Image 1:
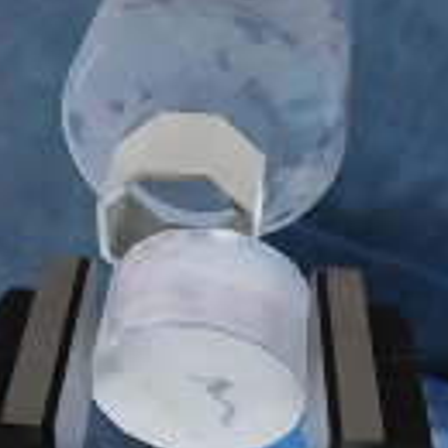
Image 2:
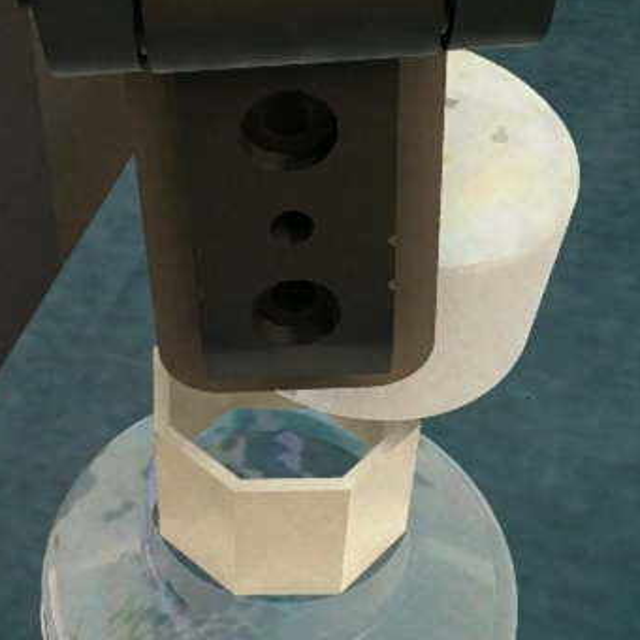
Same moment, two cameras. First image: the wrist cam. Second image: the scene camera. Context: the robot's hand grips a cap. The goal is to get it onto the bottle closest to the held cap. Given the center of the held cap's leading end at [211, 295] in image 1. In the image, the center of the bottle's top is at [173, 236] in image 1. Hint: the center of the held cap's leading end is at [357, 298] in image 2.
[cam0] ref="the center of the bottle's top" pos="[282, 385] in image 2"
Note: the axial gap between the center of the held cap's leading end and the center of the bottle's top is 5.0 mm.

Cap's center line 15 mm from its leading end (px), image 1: [200, 366]
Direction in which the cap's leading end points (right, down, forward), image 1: [0.07, -0.64, 0.77]
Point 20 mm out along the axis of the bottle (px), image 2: [286, 239]
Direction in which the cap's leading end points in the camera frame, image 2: [-0.03, 0.72, 0.69]
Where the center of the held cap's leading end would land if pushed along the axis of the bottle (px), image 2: [355, 332]
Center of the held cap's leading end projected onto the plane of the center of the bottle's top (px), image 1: [215, 276]

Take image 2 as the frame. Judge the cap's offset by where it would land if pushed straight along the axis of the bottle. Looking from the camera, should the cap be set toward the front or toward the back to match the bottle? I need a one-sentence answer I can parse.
It should be set toward the front.

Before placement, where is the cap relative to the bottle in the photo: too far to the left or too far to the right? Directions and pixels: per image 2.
It's too far to the right.

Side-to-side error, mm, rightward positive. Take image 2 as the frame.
7.0 mm

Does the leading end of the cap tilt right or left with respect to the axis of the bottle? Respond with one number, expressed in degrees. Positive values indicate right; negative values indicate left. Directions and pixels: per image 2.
-6.1

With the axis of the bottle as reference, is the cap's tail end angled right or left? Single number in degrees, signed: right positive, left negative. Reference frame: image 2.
6.1
